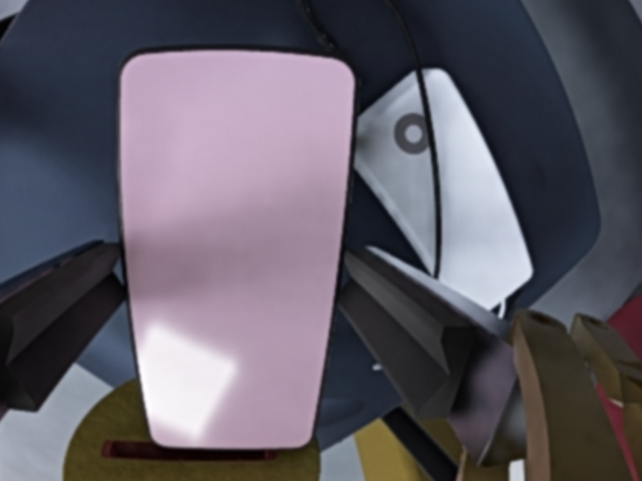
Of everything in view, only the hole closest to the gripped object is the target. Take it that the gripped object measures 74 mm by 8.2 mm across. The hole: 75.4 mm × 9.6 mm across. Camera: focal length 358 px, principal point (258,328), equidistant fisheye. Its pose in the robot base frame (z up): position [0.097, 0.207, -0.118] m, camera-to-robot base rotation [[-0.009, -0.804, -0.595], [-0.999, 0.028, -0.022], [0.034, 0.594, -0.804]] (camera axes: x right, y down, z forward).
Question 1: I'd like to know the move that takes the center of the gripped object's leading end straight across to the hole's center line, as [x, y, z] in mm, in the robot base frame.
[0.0, 21.6, 0.4]
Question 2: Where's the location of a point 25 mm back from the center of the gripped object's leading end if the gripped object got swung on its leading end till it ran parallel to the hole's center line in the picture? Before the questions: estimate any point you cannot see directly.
(227,410)
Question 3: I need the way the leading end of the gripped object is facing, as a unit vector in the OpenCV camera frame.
[-0.04, 0.88, 0.46]
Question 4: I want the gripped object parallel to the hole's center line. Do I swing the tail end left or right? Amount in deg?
5 degrees left
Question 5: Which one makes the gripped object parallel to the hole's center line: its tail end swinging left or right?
left
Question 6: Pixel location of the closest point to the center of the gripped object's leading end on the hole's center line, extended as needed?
(184,446)
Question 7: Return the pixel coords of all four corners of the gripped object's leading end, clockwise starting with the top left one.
(160,437), (302,439), (304,451), (157,449)
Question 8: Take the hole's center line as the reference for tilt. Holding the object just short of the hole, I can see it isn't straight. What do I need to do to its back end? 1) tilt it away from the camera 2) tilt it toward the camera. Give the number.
2
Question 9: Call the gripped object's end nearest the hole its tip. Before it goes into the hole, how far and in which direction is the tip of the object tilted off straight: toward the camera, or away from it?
8° toward the camera
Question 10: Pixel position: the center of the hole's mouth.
(185,451)
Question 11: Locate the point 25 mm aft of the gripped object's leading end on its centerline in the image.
(230,404)
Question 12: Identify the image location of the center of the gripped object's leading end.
(231,445)
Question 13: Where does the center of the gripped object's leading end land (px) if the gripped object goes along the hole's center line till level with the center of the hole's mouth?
(231,451)
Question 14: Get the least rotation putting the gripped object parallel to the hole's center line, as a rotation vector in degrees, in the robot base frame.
[0, -9, 3]
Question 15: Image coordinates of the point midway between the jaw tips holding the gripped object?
(232,264)
